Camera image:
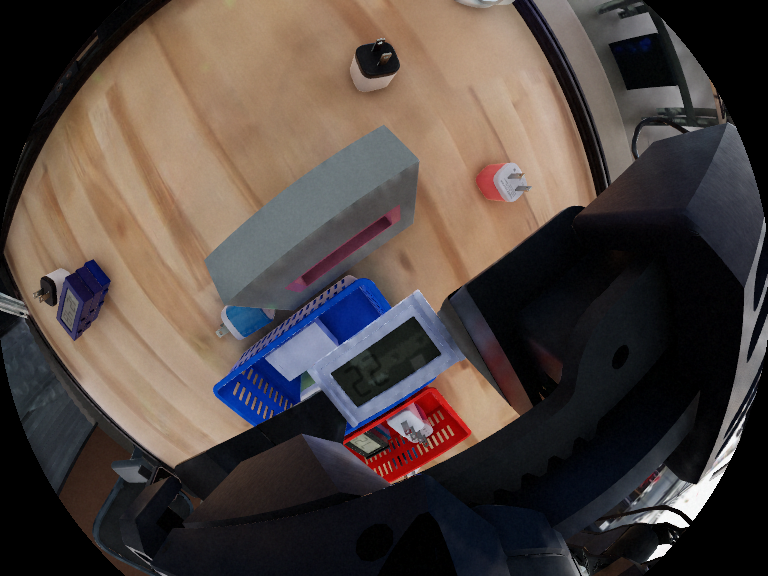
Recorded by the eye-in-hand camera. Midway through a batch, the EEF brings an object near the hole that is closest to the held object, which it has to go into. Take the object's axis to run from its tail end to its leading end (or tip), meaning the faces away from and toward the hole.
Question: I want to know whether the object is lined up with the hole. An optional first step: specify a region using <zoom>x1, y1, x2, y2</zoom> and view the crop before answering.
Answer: <zoom>70, 70, 500, 500</zoom>
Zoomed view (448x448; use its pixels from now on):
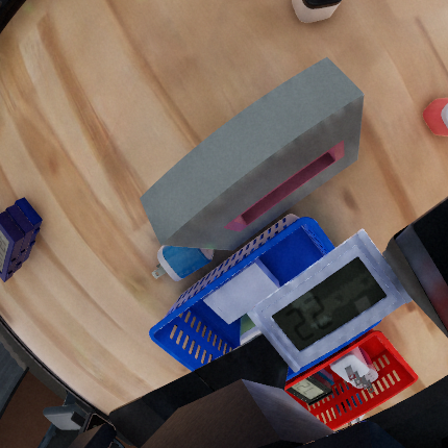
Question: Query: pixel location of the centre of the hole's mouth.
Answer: [286, 188]
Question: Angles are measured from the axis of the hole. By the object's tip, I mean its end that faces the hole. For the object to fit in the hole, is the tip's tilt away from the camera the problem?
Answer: No
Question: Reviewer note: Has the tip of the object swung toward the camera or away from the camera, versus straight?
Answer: The tip has swung 5° toward the camera.
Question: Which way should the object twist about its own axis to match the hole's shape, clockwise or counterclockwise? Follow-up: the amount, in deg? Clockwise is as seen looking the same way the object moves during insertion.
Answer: Clockwise, 7°
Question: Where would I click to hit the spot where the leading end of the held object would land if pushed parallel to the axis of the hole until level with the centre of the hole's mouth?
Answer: [248, 189]
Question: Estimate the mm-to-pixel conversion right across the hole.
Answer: 1.9
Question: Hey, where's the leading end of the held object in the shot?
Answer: [304, 271]
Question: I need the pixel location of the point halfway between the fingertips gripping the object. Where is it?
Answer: [329, 299]
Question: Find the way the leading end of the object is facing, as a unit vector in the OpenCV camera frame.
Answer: [-0.59, -0.81, 0.03]
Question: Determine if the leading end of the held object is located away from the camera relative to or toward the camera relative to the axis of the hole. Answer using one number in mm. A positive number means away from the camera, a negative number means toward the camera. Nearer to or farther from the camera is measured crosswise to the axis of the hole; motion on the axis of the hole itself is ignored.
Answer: -29.5
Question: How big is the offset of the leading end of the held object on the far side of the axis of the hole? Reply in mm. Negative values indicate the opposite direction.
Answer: -29.5
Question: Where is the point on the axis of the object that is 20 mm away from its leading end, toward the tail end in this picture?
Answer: [333, 309]
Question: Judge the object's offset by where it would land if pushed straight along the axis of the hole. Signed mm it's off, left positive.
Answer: 15.4 mm
